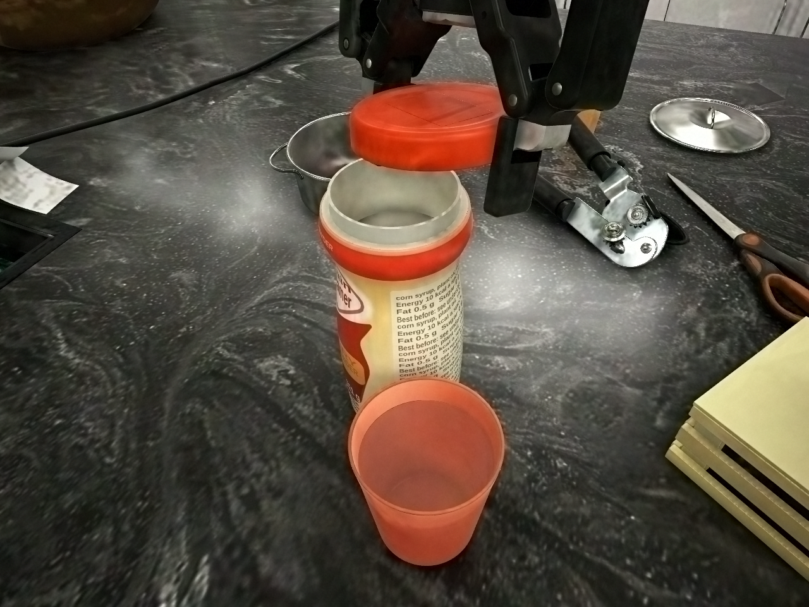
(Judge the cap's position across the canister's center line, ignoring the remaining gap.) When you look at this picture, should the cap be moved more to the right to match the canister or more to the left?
left
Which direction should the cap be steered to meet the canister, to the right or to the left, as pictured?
It should be steered to the left.
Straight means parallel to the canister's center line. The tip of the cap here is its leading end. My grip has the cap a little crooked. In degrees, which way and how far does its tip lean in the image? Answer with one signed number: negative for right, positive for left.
-2°
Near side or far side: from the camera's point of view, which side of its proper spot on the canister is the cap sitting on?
Near side
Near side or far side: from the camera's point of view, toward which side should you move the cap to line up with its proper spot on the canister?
Far side
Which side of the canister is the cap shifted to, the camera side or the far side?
The camera side, 9.5 mm.
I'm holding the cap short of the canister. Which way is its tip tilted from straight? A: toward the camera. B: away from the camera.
A
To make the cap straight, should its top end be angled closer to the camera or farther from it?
It should be angled closer to the camera.
